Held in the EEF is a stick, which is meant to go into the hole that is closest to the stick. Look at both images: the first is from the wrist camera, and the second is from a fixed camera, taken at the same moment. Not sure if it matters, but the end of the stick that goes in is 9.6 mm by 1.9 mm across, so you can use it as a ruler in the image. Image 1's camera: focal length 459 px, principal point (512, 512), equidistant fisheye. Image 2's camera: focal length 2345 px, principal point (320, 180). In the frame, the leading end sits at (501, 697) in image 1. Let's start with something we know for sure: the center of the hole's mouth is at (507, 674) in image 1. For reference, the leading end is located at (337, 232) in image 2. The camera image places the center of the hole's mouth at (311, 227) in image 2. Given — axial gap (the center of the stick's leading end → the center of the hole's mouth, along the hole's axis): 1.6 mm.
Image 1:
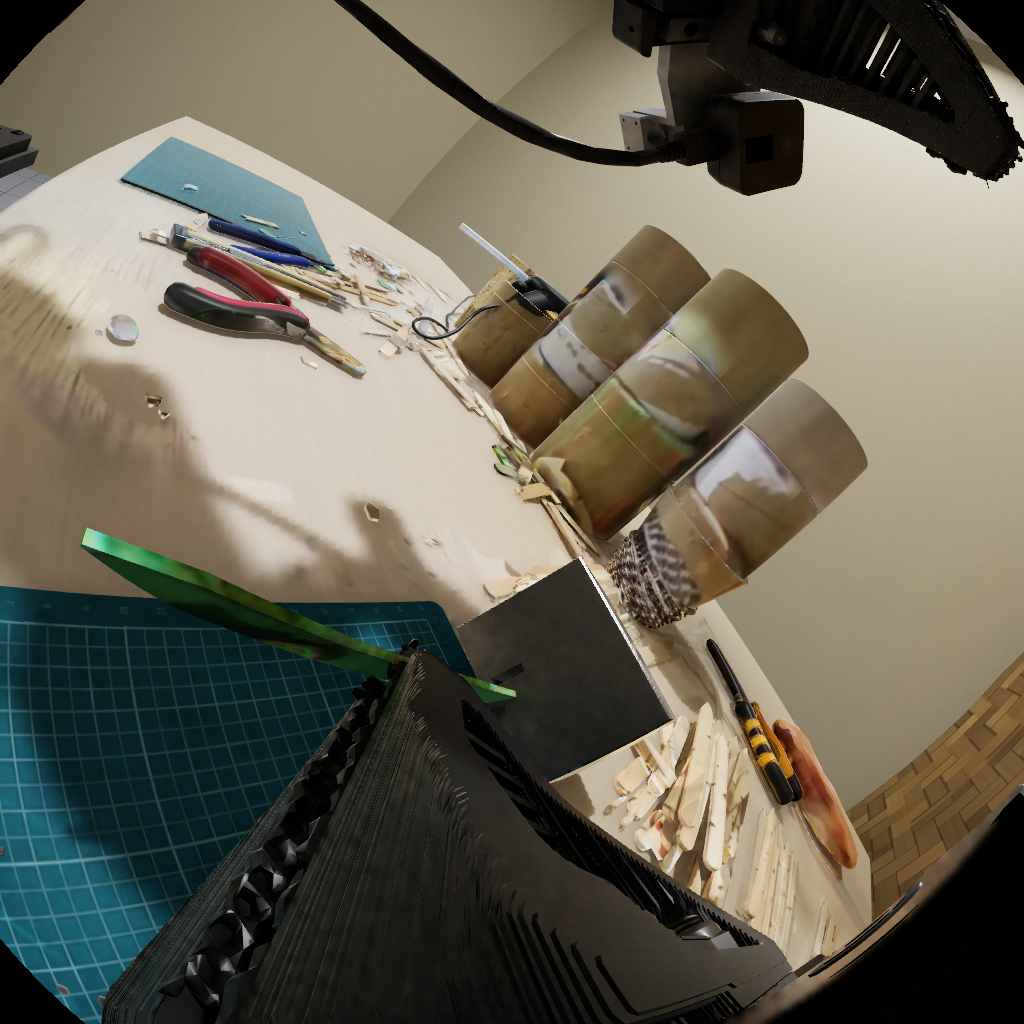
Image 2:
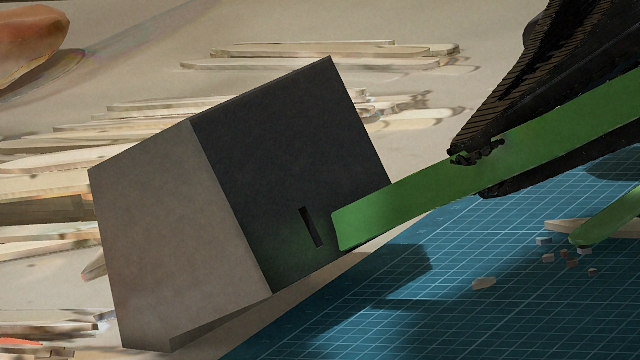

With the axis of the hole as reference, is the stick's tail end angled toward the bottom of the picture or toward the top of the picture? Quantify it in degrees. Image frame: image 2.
Up, 1 degree

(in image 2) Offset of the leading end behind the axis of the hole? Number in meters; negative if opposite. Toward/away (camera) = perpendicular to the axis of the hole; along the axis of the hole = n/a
0.0059

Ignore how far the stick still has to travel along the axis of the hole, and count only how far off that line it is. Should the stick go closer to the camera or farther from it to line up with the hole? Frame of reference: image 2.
Closer

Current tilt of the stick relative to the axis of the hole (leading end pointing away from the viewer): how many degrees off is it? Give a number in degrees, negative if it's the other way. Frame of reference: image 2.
1

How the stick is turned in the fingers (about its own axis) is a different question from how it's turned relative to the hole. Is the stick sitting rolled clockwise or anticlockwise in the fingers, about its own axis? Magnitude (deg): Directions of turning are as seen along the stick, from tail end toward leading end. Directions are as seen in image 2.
Clockwise, 24 degrees

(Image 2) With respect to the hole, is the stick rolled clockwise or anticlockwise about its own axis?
Clockwise

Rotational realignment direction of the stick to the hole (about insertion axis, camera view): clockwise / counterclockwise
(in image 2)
counterclockwise

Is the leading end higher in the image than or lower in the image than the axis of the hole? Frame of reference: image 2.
Lower

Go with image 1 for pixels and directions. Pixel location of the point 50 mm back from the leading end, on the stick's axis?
(404, 671)

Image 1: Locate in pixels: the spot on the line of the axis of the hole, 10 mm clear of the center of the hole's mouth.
(494, 670)

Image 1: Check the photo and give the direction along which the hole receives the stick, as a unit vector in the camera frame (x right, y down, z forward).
[0.37, 0.43, 0.82]

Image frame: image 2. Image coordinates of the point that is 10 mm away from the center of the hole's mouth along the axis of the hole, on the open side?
(339, 214)

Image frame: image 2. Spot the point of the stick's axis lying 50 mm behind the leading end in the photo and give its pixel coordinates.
(485, 163)

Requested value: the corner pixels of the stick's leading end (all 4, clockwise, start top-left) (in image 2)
(329, 213), (334, 213), (345, 250), (340, 251)

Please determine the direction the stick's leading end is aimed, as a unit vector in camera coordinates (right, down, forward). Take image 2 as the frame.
[-0.65, 0.32, 0.68]

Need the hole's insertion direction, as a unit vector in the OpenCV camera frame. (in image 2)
[-0.67, 0.31, 0.68]

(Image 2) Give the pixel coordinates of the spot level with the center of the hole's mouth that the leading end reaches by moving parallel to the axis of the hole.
(332, 234)

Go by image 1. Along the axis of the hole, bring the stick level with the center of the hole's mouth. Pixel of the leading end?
(503, 697)

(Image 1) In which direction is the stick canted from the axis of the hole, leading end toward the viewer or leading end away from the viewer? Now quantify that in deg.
0 degrees

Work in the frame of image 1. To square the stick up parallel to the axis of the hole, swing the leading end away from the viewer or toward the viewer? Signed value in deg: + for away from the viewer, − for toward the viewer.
0
